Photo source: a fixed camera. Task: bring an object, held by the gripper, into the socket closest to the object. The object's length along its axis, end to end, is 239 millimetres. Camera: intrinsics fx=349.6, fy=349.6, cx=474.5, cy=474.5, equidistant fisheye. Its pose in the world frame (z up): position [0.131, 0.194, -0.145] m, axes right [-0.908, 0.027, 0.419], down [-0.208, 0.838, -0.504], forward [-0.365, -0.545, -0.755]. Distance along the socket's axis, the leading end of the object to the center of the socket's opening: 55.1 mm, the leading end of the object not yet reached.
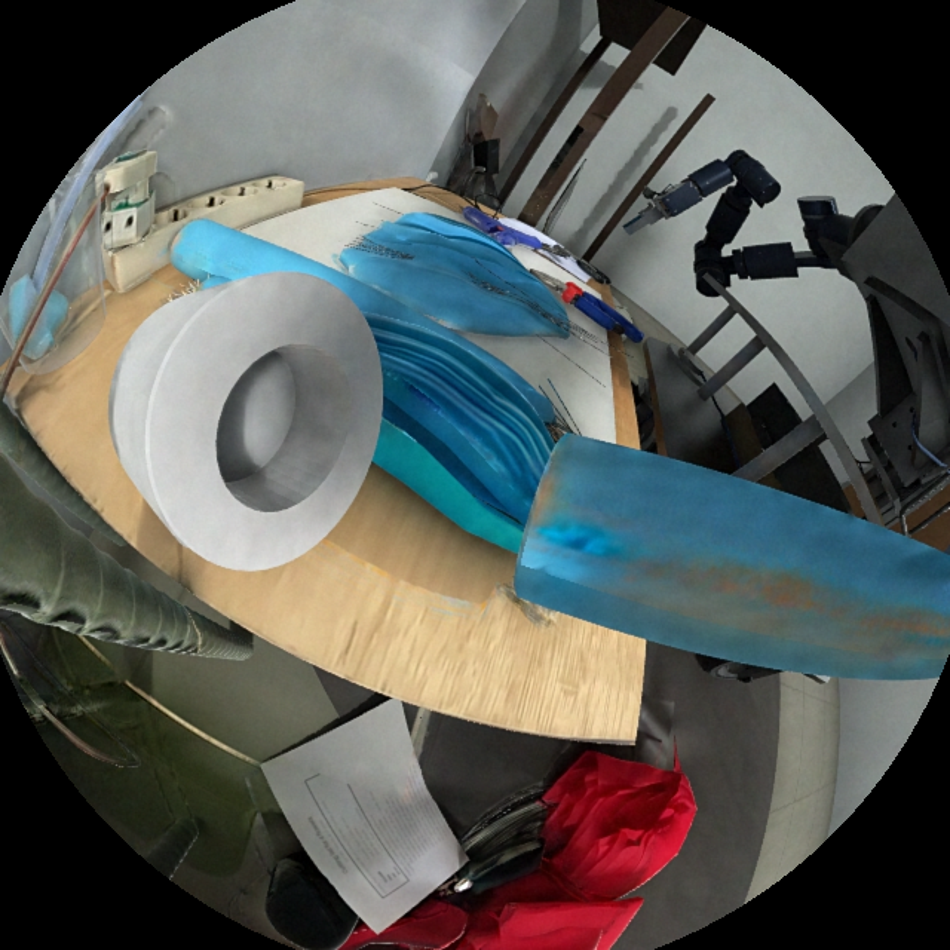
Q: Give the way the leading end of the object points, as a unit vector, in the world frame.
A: [0.76, -0.41, -0.51]
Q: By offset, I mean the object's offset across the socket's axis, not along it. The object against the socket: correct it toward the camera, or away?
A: toward the camera
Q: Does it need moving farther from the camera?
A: No.
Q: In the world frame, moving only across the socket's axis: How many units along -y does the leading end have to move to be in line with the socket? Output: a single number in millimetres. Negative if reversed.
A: -7.3
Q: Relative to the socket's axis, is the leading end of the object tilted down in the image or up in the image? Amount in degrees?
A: 1° down
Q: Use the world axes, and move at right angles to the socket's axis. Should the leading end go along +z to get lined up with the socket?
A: yes
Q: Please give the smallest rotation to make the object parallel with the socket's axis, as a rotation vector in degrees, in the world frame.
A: [-1, -1, 0]
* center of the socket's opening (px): (292, 428)
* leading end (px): (541, 513)
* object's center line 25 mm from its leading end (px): (652, 543)
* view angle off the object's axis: 83°
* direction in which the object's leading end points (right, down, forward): [-0.91, -0.25, 0.33]
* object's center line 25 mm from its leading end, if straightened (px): (651, 545)
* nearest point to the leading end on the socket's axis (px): (529, 501)
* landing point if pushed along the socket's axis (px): (345, 451)
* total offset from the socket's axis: 21.4 mm
